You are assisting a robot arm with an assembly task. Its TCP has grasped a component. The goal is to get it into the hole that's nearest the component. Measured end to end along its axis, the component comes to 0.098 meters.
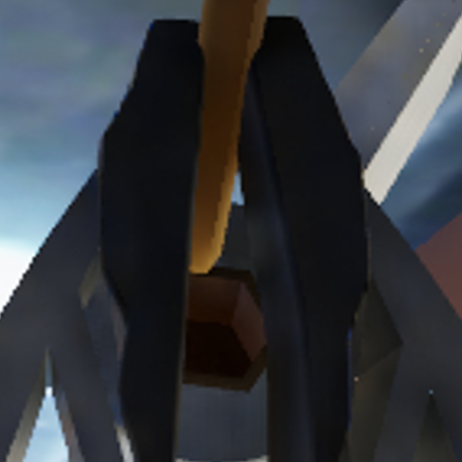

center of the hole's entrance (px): (211, 325)
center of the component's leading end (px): (194, 251)
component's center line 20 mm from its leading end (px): (216, 120)
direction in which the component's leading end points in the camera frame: [-0.07, 0.69, 0.72]
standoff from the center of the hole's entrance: 3 mm
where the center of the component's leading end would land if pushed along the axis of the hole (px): (192, 264)
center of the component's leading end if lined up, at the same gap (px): (214, 313)
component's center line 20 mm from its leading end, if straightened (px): (213, 146)
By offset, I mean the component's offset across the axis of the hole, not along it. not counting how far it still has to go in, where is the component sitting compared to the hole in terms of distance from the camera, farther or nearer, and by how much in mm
farther, 5 mm
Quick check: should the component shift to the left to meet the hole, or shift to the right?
It should shift to the right.
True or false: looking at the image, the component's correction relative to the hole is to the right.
True
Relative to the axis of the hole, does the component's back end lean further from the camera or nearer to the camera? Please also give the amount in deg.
7° further
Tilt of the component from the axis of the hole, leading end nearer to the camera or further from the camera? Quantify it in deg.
7° nearer
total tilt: 7°
